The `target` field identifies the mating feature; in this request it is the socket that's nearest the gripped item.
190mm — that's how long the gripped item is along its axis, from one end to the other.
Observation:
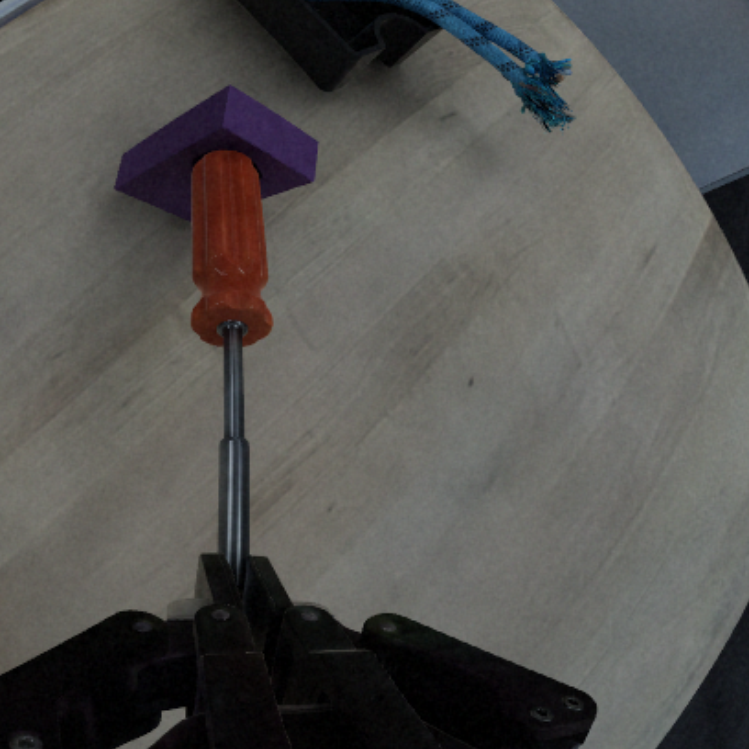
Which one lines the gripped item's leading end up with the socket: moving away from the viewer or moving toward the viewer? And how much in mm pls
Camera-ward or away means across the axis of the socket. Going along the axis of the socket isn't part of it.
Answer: Away, 7.8 mm
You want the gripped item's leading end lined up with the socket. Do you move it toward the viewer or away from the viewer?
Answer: Away
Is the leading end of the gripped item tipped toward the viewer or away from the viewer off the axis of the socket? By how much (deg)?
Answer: Away, 19.3°
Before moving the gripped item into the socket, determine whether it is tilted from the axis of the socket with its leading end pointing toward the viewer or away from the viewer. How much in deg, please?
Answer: Away, 19.3°
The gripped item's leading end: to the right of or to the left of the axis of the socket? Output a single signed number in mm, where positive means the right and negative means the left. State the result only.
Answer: -1.0
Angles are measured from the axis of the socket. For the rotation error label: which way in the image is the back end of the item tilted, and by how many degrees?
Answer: Right, 8.9°
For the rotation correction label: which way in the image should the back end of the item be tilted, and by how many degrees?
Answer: Left, 8.9°
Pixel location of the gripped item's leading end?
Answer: (224, 169)
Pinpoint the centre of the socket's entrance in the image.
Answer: (226, 169)
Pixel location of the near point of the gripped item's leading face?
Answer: (226, 147)
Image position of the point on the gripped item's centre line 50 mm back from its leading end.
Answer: (229, 253)
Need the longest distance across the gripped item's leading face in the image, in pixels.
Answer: 58 px
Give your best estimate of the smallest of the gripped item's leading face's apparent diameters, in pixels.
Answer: 41 px
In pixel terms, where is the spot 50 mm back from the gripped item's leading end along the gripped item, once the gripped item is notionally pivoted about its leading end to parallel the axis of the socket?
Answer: (206, 270)
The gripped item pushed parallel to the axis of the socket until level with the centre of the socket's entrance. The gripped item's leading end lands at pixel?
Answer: (226, 161)
